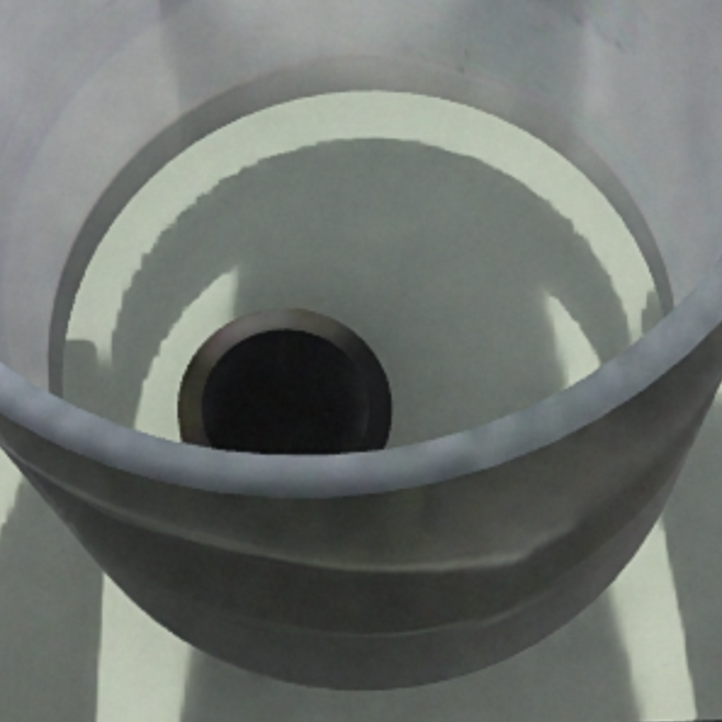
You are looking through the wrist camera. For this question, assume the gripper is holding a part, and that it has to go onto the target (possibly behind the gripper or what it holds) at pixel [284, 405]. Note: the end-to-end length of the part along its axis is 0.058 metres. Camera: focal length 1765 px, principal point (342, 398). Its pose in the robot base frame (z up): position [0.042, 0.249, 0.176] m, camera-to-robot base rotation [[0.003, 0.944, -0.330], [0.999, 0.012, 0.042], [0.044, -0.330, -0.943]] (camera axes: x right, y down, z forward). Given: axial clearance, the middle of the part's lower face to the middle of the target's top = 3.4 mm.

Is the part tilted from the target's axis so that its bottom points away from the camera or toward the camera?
Away
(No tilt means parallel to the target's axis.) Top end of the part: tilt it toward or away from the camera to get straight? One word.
away
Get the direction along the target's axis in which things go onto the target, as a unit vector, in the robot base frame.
[0.00, 0.00, -1.00]
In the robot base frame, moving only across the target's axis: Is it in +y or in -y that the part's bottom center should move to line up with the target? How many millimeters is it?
-y, 6.4 mm
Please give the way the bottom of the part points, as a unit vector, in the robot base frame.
[-0.02, 0.10, -0.99]
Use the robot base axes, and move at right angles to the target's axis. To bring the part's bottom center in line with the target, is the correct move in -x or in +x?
+x
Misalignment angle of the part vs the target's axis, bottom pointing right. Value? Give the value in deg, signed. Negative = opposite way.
6
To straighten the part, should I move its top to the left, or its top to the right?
Top to the right
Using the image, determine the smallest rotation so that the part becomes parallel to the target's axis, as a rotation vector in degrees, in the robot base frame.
[-6, -1, 0]
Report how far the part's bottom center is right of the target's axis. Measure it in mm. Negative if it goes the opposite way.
6.1
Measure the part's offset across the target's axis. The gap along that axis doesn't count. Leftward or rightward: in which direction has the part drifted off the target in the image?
Rightward
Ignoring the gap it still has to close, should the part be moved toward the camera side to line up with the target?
Yes
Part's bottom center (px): (363, 363)
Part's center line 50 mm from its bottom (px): (322, 64)
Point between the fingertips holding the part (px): (338, 104)
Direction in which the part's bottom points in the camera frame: [0.06, 0.31, 0.95]
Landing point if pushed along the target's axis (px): (361, 377)
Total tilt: 6 degrees
